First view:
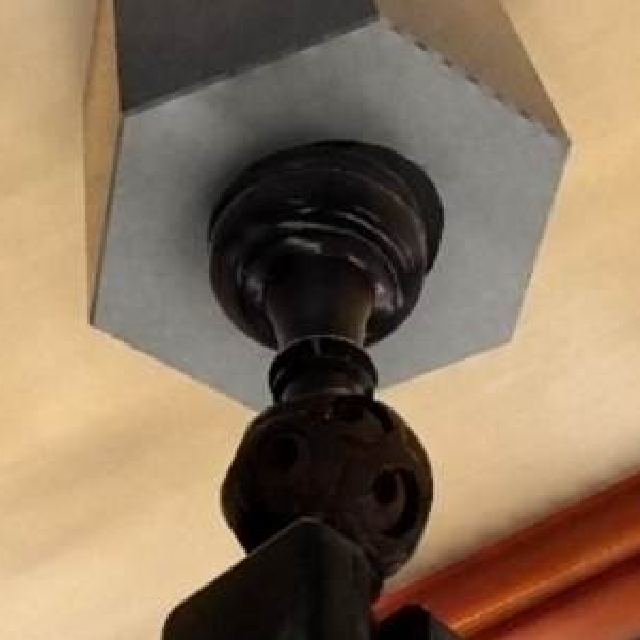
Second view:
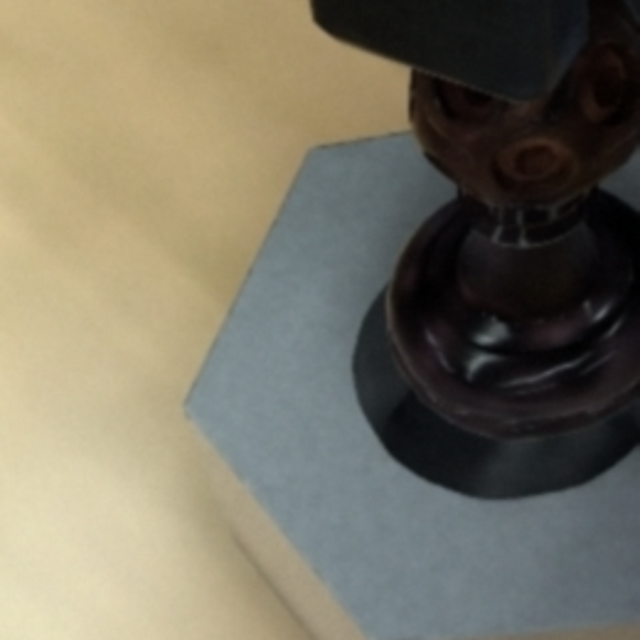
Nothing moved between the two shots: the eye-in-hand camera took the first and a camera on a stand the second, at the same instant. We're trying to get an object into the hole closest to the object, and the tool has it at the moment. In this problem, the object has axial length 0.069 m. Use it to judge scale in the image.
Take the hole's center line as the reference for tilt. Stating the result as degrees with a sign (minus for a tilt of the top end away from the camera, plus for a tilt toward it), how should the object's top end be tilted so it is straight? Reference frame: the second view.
+7°
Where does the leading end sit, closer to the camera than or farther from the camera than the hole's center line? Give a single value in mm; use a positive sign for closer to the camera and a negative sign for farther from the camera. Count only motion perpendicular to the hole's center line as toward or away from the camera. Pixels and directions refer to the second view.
-2.9
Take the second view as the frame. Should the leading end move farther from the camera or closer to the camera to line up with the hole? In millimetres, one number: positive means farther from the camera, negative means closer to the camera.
-2.9
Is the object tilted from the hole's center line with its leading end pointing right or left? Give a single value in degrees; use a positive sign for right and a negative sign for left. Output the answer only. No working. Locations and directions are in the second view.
2
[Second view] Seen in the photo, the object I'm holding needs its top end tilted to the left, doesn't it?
No
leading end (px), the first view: (315, 230)
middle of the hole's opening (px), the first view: (328, 237)
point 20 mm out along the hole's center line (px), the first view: (355, 345)
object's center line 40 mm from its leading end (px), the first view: (324, 470)
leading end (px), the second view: (529, 329)
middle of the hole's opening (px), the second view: (506, 361)
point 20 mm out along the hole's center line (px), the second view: (506, 285)
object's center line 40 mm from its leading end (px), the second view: (520, 107)
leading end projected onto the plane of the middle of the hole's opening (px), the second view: (529, 336)
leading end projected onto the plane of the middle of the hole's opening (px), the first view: (313, 221)
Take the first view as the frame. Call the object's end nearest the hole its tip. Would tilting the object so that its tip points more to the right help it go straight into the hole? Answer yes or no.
no
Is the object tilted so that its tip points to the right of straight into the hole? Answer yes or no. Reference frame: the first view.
yes
